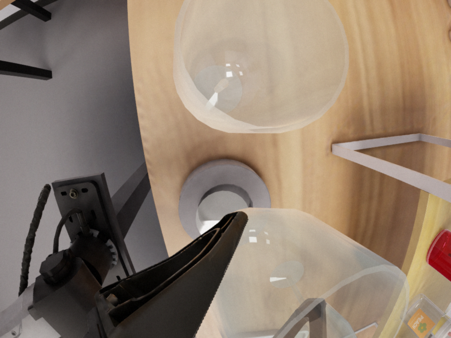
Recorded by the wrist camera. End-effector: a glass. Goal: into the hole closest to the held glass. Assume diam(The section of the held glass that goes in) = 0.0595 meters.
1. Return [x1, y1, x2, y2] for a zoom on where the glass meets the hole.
[120, 58, 400, 338]
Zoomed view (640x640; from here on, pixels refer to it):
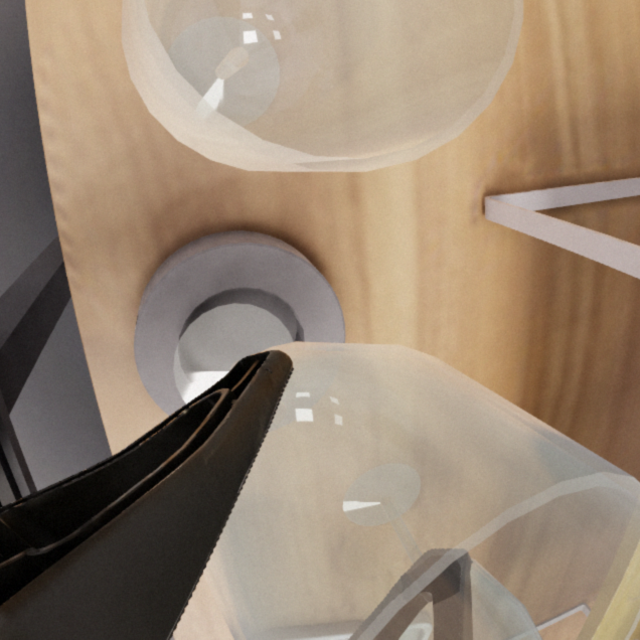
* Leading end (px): [236, 365]
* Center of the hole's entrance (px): [242, 348]
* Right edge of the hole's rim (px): [303, 330]
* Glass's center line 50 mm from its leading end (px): [262, 395]
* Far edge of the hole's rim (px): [257, 400]
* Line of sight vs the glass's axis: 18°
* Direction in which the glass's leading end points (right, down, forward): [-0.20, -0.03, 0.98]
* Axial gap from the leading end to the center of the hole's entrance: 21 mm
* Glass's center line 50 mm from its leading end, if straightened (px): [251, 422]

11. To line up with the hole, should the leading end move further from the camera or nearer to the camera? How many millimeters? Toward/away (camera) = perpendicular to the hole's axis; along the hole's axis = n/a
Further, 2 mm

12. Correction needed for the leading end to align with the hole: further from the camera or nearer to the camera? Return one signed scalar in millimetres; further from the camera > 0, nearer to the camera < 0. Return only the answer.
2

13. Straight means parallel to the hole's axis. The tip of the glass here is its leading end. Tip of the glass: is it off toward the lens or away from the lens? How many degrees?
Away from the lens, 11°

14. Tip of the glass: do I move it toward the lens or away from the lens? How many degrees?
Toward the lens, 11°

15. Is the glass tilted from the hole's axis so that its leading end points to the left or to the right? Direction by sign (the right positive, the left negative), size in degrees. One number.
-8

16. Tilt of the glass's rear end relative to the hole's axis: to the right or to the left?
Right

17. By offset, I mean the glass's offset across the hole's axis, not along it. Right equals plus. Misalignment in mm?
-5 mm

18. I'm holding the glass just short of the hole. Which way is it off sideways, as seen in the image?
Left.
